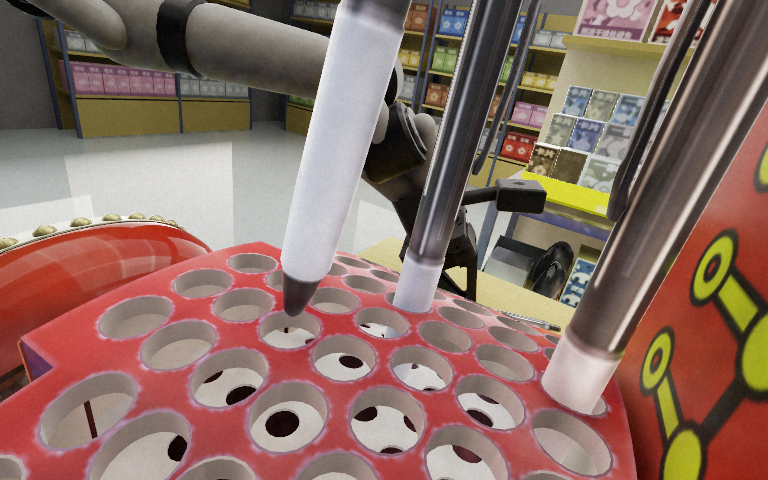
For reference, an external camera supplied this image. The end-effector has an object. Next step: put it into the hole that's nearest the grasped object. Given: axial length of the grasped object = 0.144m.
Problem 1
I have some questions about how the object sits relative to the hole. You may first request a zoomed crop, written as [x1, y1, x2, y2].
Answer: [210, 190, 420, 400]
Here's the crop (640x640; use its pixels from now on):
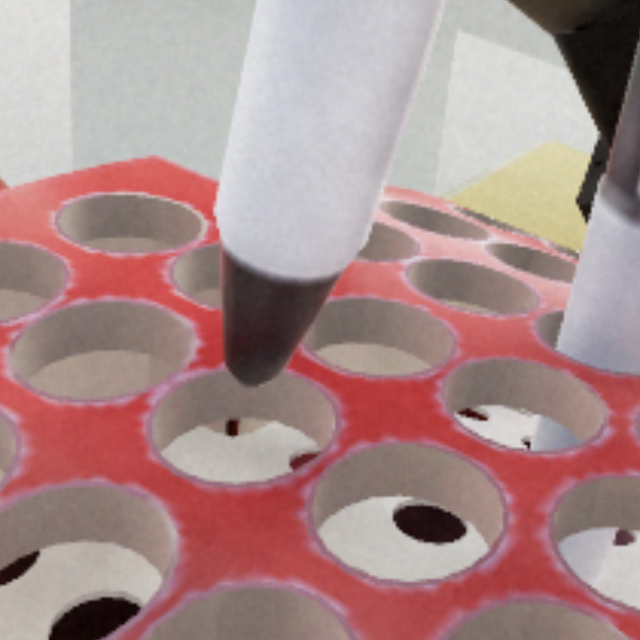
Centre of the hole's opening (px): (246, 424)
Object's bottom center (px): (250, 376)
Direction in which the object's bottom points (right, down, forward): [-0.31, 0.85, 0.42]
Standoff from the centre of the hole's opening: 4.4 mm
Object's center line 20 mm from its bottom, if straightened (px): (267, 122)
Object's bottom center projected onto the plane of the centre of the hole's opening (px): (247, 425)
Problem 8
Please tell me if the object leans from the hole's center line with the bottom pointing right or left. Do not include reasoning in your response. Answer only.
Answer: Left
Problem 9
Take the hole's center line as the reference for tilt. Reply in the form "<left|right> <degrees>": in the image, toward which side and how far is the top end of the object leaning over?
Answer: right 9
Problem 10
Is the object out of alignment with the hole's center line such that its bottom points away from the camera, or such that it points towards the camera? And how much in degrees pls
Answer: Away, 3°
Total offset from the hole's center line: 0.2 mm
